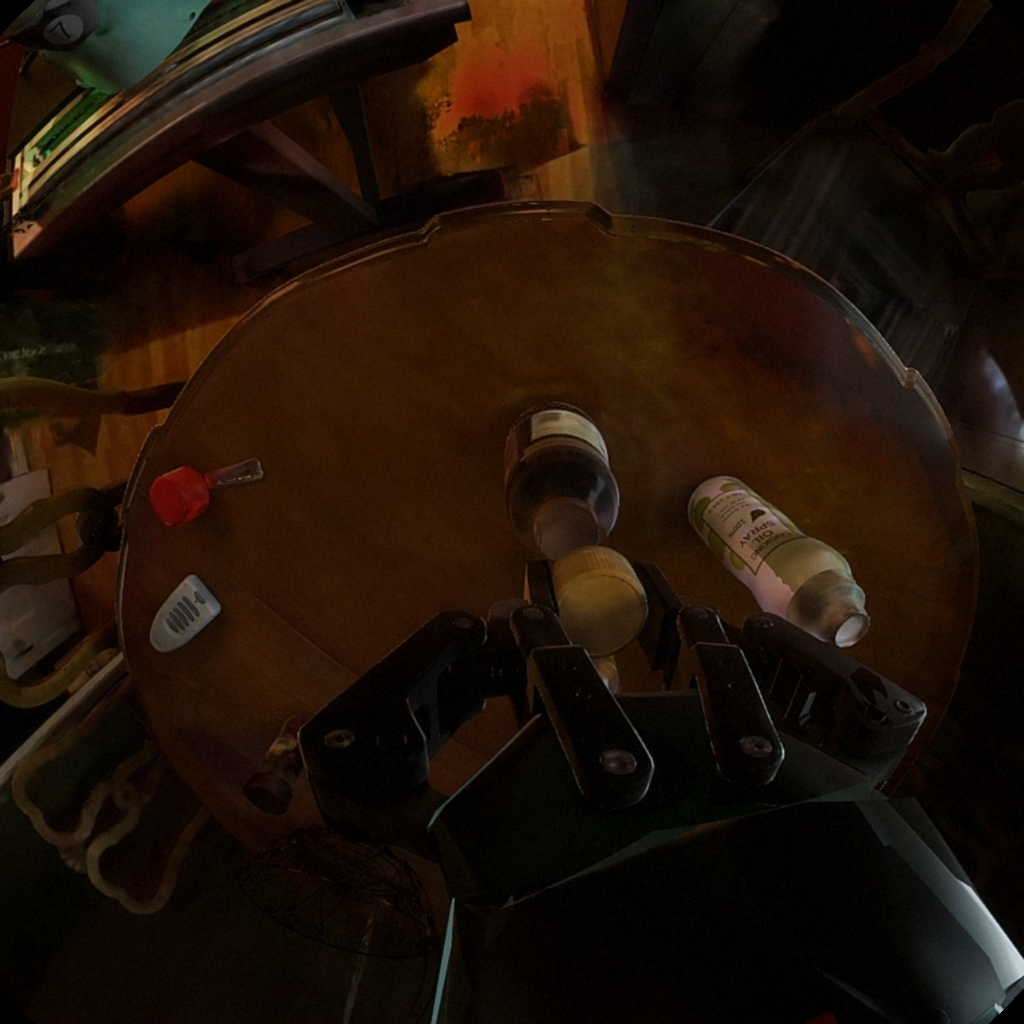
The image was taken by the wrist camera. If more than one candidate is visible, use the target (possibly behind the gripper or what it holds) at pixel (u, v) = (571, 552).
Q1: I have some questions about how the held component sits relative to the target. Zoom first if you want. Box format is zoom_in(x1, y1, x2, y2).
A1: zoom_in(490, 500, 670, 680)
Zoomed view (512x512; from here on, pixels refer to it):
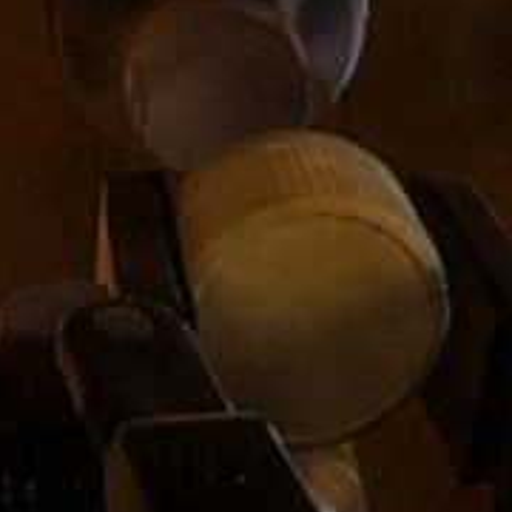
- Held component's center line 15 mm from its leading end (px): [304, 314]
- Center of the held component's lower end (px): [284, 258]
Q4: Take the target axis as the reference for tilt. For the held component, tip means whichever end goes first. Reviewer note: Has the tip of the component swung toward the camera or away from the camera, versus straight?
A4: The tip has swung 2.3° away from the camera.
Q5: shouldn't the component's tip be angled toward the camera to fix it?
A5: yes
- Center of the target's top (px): [233, 149]
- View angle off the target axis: 23.8°
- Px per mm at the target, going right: 7.8
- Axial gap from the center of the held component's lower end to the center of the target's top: 12.3 mm
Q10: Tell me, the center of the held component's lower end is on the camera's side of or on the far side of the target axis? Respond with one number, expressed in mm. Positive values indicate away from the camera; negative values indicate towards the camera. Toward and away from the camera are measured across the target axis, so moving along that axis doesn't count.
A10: +10.4
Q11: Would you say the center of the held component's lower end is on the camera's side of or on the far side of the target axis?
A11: Far side
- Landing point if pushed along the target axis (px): [275, 214]
